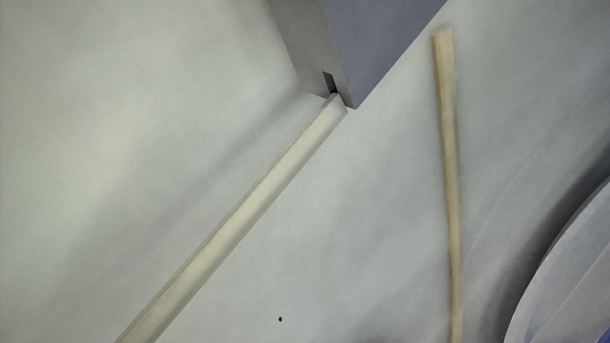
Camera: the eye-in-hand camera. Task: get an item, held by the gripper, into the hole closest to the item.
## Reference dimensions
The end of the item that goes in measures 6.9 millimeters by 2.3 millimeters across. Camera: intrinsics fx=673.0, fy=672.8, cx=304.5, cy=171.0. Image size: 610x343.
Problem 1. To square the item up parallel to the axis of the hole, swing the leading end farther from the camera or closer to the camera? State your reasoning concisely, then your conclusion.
If it were straight, the item would be seen about 62° from end-on
It's seen about 59° from end-on
Its rear end leans 62 - 59 = 3° closer to the camera, so its leading end points farther from the camera
Answer: Closer
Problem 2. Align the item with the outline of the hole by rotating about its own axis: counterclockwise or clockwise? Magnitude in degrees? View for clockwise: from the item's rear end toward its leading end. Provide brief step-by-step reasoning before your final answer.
Across its leading end, its midline runs from (335, 92) to (345, 112)
Matched to the hole, that would run from (337, 93) to (343, 111)
So it's rolled about 14° counterclockwise
Answer: Clockwise, 14 deg
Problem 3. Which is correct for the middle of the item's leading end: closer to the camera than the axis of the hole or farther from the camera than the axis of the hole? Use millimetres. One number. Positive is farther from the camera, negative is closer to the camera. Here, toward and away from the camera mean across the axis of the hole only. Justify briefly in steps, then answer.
Leading end at (340, 102), hole at (330, 83)
Gap along the axis ≈ 1.0 mm
Pushed straight in, it lands at (342, 99)
Its miss has a component of 4.2 px farther from the camera
Scale that way ≈ 1.9 px/mm
Offset = 4.2 / 1.9 = 2.2 mm
Answer: 2.2
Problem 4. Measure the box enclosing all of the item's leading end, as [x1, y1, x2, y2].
[332, 92, 348, 112]
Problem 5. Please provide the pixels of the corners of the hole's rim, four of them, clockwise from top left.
(321, 70), (331, 74), (339, 96), (329, 93)
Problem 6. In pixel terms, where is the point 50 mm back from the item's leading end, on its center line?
(210, 250)
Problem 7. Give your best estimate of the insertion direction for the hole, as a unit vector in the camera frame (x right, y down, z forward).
[0.60, -0.72, 0.36]
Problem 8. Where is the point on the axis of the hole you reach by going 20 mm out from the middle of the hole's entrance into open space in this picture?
(281, 140)
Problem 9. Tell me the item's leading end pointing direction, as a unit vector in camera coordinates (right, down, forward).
[0.59, -0.69, 0.42]
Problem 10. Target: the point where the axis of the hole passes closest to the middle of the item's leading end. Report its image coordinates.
(328, 86)
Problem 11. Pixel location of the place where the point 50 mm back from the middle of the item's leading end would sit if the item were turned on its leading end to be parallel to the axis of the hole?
(210, 254)
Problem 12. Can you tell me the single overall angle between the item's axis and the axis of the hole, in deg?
4 deg
